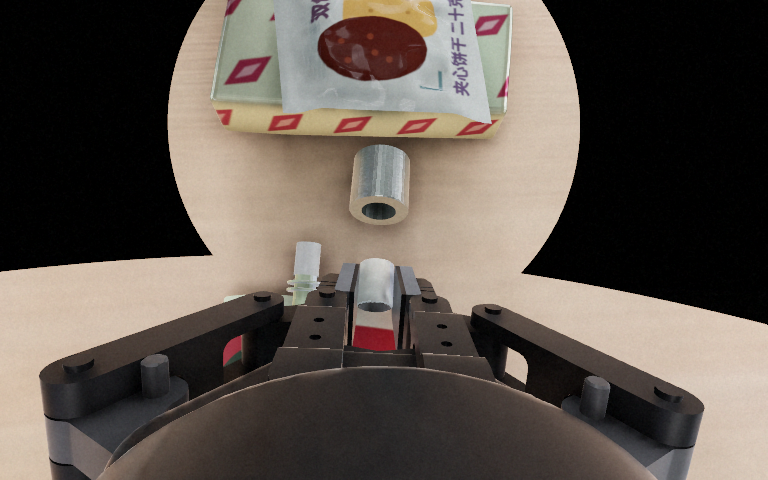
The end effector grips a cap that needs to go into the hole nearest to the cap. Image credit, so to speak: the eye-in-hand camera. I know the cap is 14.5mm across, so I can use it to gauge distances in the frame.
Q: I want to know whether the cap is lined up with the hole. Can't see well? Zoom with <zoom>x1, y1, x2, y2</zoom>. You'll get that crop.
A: <zoom>290, 150, 440, 300</zoom>
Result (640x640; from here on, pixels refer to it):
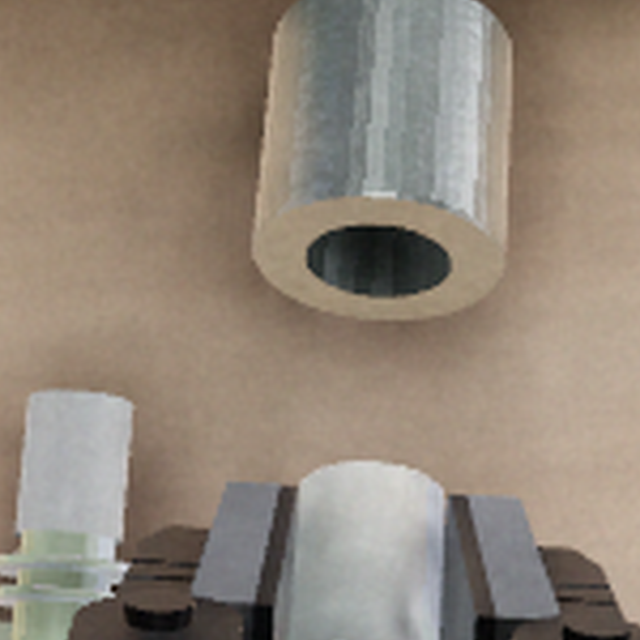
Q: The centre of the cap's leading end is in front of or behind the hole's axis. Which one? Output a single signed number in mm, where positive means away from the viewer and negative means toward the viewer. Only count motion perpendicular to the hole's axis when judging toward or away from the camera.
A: -1.9
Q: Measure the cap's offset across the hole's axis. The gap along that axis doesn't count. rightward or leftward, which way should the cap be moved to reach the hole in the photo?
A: leftward
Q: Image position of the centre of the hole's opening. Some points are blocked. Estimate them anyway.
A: [378, 262]
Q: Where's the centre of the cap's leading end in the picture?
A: [371, 488]
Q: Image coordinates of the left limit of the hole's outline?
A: [304, 257]
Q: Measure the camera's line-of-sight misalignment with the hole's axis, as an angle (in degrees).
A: 60.4
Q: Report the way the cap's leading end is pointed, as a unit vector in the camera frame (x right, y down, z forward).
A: [0.05, -0.89, 0.45]
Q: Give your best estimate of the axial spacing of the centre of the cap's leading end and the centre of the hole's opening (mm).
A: 26.6
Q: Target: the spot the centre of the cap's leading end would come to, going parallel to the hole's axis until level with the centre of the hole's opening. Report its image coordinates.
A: [387, 253]
